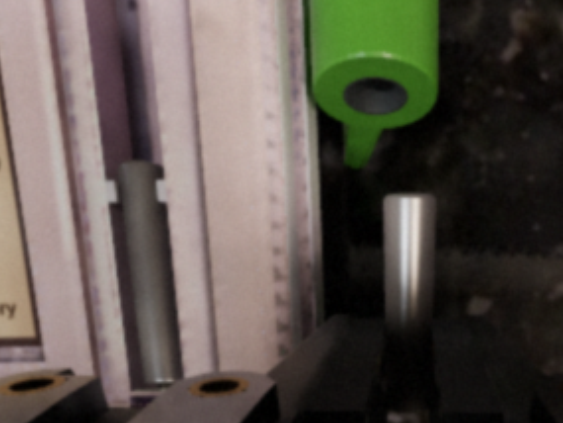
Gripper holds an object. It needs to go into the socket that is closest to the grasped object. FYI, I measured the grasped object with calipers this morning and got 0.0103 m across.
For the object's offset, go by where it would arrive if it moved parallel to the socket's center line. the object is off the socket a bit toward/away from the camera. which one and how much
toward, 2 mm
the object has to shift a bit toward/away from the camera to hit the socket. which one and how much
away, 2 mm
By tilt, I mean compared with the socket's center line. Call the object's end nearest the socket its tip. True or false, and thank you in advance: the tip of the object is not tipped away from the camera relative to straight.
True
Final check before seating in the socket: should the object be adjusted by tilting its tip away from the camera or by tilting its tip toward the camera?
It should be adjusted by tilting its tip 14° away from the camera.
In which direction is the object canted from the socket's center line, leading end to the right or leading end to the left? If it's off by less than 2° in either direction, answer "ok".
ok
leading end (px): [409, 194]
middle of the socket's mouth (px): [375, 97]
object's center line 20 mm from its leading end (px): [409, 302]
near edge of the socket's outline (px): [374, 79]
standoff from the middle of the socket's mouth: 0.018 m
